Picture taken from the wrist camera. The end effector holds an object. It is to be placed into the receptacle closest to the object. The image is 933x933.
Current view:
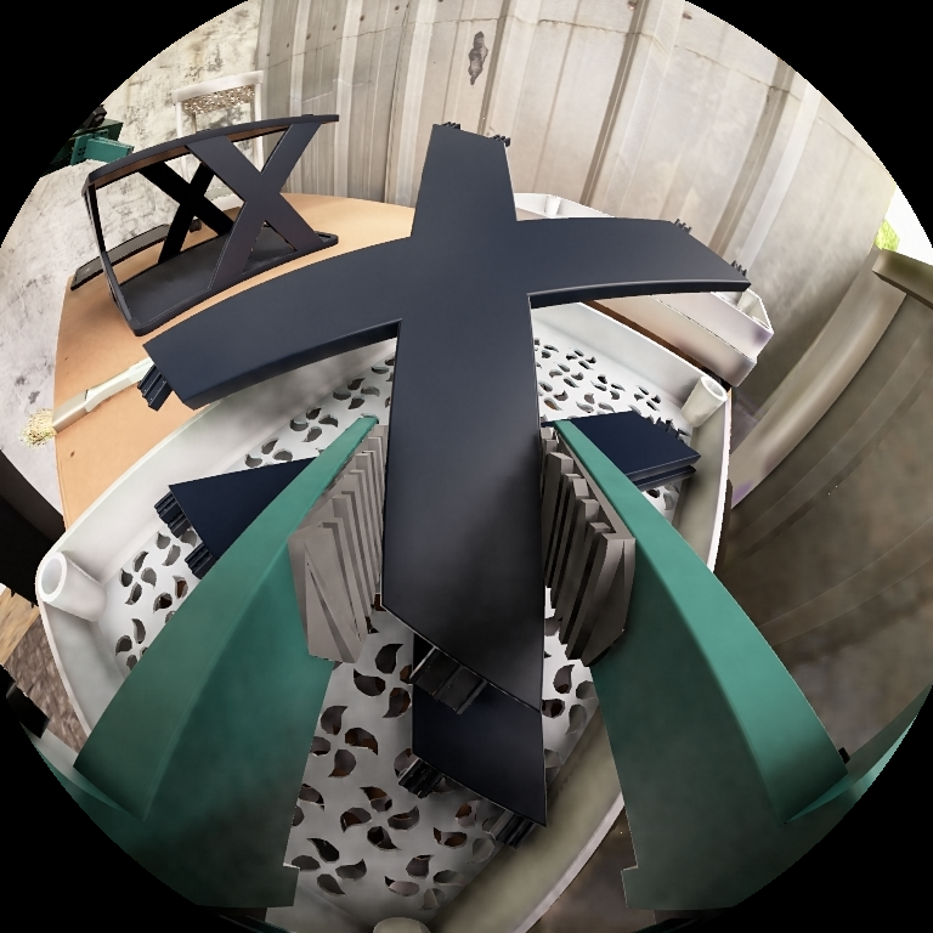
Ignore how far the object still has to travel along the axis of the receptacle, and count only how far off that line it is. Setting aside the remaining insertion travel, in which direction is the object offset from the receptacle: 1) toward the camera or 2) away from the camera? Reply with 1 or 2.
2

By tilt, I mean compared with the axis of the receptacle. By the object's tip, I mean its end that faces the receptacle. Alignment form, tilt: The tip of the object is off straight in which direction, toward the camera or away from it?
The tip is off straight by 24° away from the camera.

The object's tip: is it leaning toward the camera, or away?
away

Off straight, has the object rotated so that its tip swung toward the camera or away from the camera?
Away from the camera

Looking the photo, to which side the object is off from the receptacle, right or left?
Left

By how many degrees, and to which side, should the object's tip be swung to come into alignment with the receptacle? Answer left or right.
3 degrees, left

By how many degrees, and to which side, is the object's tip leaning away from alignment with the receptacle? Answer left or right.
3 degrees, right
